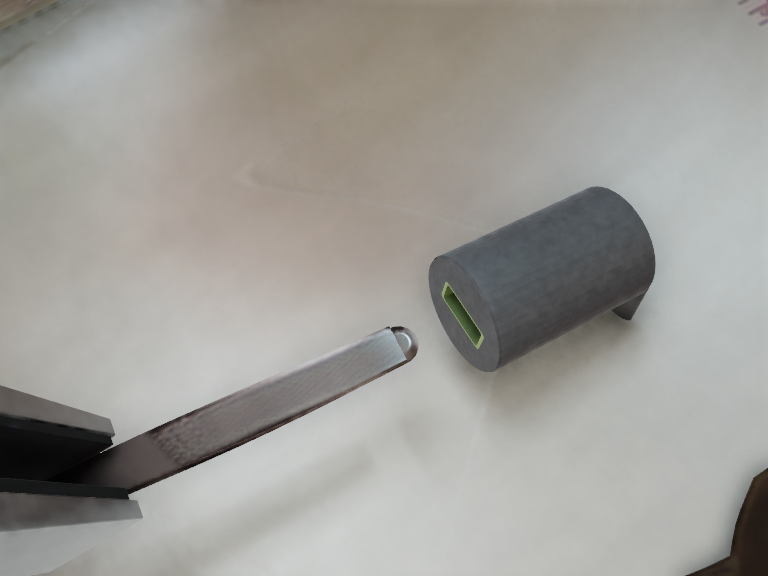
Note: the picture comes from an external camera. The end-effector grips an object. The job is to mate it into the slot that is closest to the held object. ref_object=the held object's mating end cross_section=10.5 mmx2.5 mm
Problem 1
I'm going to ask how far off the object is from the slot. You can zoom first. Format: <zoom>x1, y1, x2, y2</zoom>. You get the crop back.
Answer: <zoom>190, 120, 530, 460</zoom>
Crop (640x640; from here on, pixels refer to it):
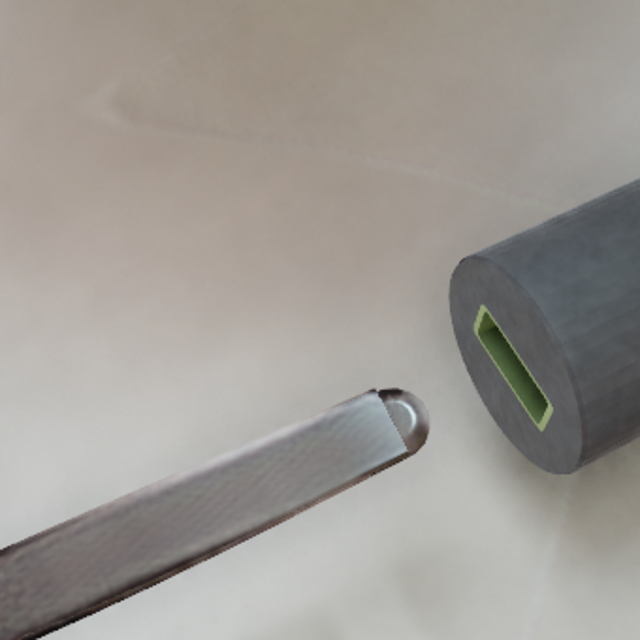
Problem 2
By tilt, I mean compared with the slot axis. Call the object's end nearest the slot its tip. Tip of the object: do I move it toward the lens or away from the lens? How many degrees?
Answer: Away from the lens, 8.5°
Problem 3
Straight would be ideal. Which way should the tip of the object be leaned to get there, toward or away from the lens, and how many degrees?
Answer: Away from the lens, 8.5°
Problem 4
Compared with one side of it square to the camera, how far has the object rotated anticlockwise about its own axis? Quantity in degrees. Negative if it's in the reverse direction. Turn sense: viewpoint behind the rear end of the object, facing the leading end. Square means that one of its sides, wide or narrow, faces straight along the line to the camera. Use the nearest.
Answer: 18.9
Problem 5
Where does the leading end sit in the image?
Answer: (425, 407)
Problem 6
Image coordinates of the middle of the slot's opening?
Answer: (511, 367)
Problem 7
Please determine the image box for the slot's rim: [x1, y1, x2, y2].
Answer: [476, 309, 549, 426]
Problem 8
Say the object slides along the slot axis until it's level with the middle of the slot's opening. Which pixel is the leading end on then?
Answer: (512, 364)
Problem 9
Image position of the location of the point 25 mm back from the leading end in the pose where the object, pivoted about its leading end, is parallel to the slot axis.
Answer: (243, 496)
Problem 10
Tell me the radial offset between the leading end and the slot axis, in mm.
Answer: 0.6
